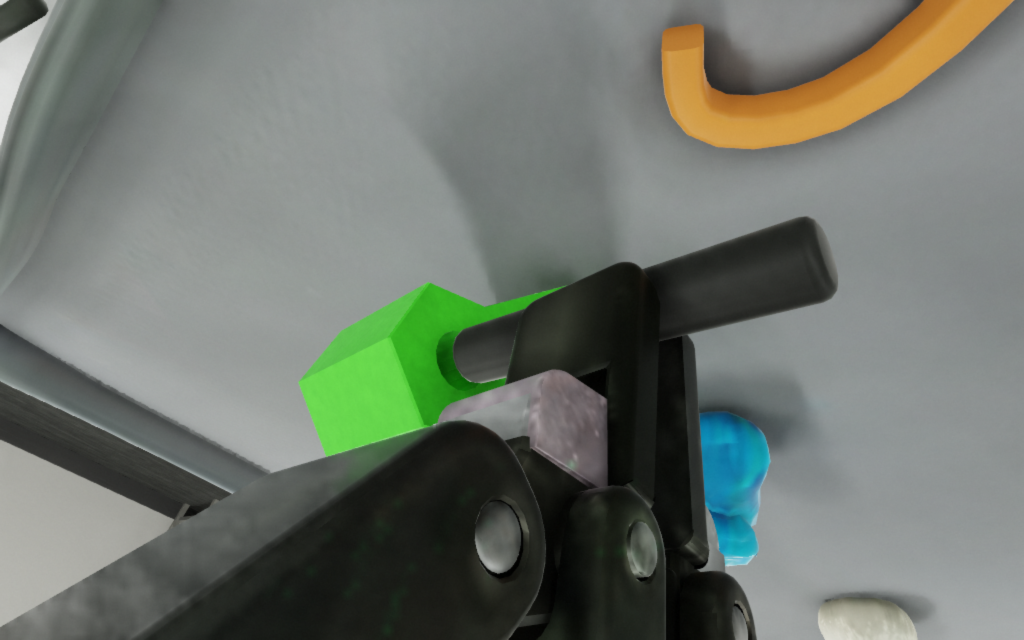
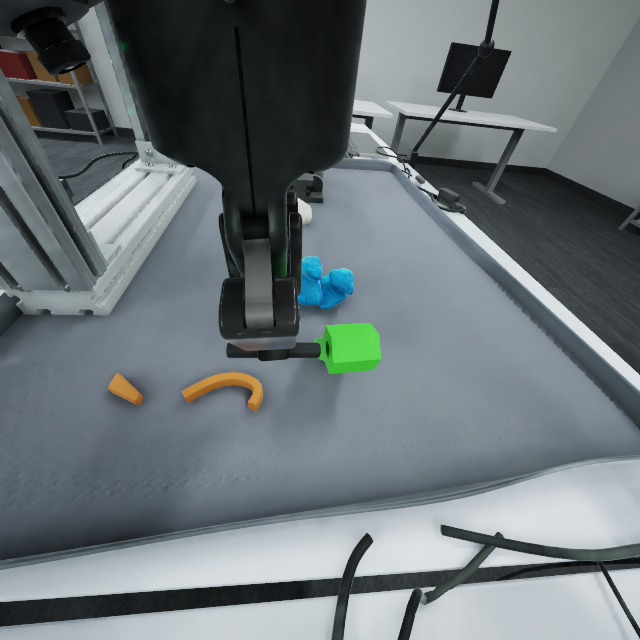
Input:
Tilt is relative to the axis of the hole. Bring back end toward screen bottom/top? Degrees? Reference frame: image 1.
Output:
Toward screen top, 4°
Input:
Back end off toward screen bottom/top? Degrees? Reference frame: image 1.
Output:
Toward screen bottom, 4°
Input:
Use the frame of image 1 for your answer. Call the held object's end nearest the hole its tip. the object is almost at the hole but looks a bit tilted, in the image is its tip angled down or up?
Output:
its tip is angled up.
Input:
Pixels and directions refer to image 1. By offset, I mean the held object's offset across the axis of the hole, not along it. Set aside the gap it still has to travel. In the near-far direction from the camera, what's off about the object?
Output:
It's too near the camera.
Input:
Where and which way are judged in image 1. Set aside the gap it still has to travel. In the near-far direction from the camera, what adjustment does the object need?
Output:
Move it farther from the camera.
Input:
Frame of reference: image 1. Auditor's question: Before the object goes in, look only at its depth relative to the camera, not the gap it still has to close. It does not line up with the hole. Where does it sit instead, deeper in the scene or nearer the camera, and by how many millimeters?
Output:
Nearer the camera, 4.2 mm
